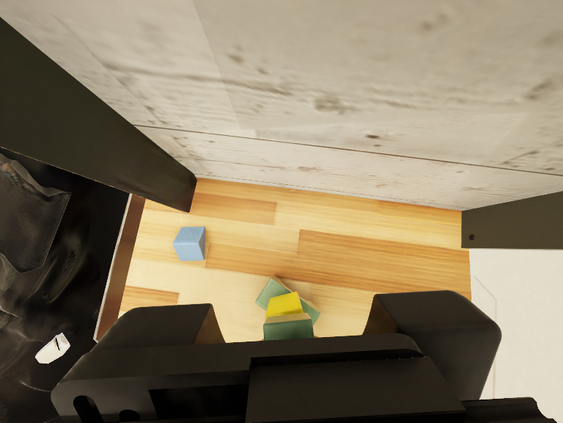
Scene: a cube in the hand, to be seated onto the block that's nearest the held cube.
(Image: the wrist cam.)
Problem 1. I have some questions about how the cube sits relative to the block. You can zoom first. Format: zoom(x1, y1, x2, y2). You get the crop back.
zoom(240, 290, 340, 390)
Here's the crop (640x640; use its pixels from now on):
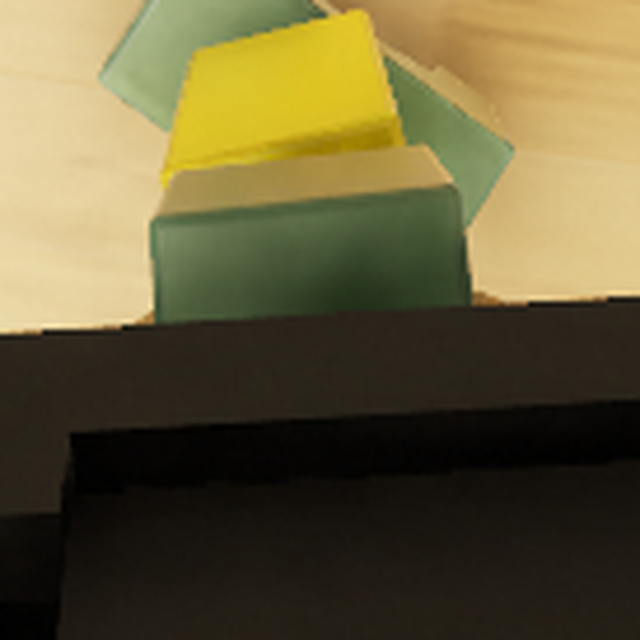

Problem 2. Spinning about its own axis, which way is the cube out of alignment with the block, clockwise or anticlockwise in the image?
It's out clockwise.

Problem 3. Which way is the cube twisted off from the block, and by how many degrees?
Clockwise, 8°

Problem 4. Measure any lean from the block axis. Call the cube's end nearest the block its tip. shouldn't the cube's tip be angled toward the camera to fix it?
yes

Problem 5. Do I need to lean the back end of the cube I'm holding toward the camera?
No.
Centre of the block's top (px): (305,272)
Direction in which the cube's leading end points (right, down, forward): [0.01, 0.30, 0.95]
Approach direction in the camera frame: [0.01, 0.15, 0.99]
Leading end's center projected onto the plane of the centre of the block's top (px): (312,274)
